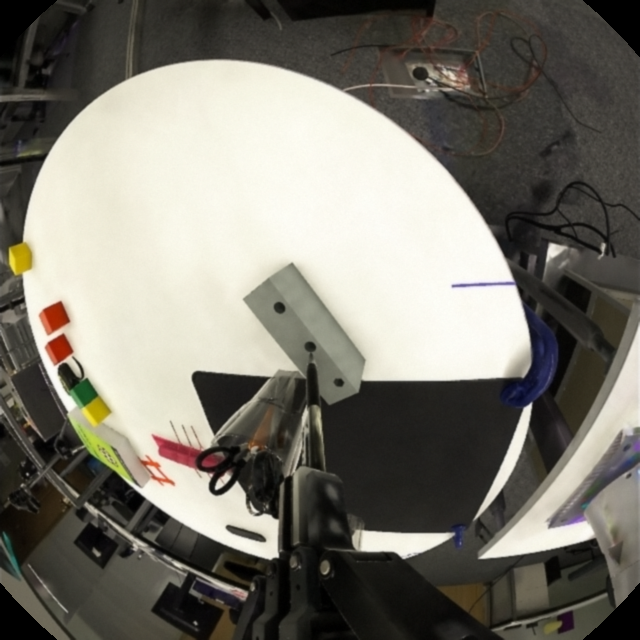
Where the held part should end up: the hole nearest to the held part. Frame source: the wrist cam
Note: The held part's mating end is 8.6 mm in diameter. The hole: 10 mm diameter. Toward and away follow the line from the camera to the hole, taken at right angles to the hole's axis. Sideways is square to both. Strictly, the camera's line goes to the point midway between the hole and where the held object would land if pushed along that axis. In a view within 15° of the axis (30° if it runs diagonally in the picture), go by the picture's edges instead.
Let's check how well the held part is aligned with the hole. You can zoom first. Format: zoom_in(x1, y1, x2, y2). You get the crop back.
zoom_in(260, 310, 360, 410)
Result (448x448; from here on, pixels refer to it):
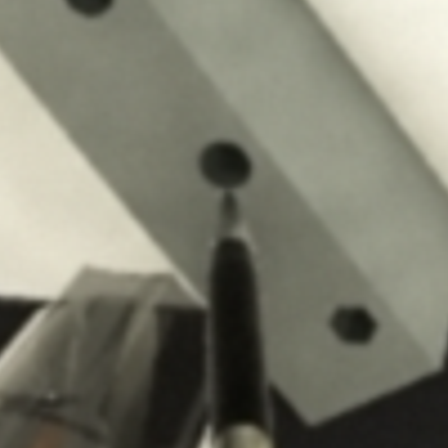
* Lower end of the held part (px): (228, 194)
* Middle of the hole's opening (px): (225, 165)
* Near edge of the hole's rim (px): (236, 145)
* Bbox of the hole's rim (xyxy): [199, 141, 251, 188]
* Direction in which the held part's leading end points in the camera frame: [-0.05, -0.40, 0.91]
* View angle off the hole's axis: 33.7°
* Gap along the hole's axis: 4.9 mm
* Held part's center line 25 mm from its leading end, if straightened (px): (187, 270)
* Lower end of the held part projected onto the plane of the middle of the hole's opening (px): (236, 181)
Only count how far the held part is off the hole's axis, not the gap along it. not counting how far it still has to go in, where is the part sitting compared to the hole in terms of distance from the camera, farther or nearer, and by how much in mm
farther, 1.9 mm
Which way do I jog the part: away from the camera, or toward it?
toward
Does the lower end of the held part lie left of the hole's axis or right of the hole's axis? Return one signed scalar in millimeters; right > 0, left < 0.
3.2
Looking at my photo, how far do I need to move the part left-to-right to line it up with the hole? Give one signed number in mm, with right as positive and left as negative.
-3.2 mm
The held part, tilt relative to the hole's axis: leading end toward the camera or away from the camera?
Away
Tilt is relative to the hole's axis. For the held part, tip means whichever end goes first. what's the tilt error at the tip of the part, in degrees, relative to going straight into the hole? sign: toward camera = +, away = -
-8.3°
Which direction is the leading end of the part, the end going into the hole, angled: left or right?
left
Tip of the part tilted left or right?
Left
